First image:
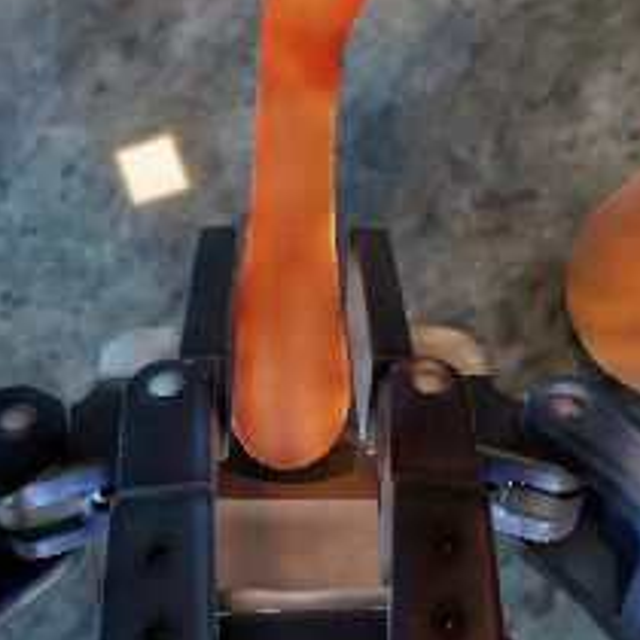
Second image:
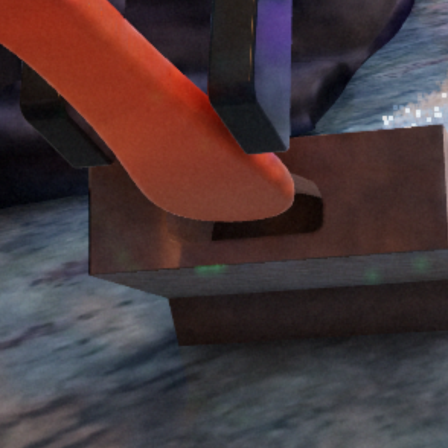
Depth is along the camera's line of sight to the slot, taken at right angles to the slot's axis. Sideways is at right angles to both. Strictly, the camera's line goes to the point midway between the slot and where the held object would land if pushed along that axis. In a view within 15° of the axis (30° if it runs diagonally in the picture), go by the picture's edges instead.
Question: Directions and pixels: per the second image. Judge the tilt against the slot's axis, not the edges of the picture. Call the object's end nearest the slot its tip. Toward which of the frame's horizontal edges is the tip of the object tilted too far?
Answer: Toward the bottom edge

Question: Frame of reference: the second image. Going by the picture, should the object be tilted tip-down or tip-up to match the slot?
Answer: tip-up

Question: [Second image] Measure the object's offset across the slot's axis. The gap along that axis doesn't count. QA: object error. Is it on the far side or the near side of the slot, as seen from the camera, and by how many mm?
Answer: Near side, 0.7 mm

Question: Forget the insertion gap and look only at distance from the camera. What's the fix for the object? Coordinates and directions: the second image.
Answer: Move it away from the camera.
